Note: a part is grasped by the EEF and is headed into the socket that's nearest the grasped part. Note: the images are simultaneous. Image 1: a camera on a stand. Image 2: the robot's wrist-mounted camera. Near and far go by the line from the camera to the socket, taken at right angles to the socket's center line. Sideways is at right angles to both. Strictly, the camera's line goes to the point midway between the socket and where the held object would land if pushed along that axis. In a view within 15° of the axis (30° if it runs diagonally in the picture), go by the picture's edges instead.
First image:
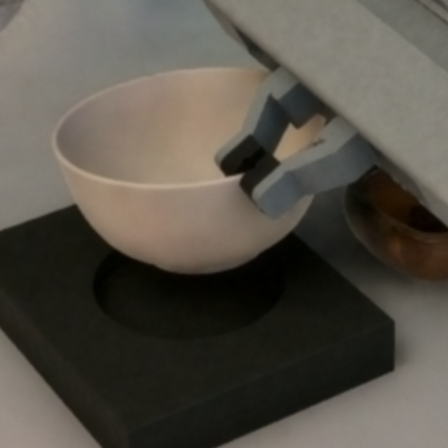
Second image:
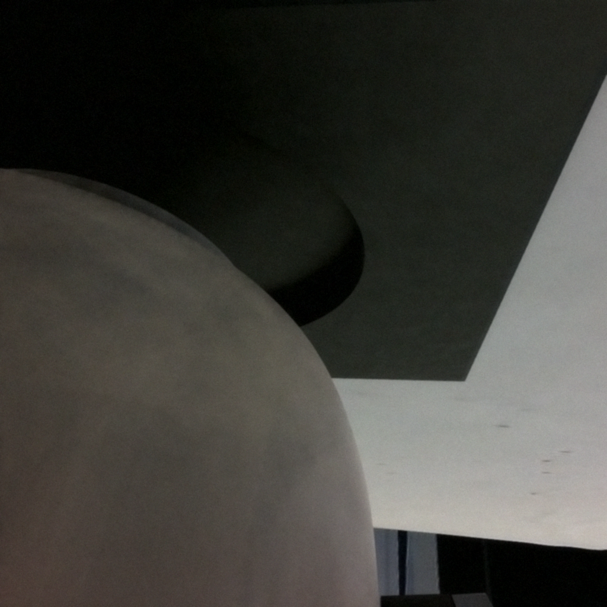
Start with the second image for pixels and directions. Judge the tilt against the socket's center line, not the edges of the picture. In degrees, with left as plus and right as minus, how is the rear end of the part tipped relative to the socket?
+7°
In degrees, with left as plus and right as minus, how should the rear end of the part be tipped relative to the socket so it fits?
-7°
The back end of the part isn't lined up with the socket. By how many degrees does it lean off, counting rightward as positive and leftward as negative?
-7°
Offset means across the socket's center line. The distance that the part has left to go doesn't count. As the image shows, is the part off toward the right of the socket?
No
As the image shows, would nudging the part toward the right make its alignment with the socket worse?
No
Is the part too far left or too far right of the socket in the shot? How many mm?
Left, 10.3 mm
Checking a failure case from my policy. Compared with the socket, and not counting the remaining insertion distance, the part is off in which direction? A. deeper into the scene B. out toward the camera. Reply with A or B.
B
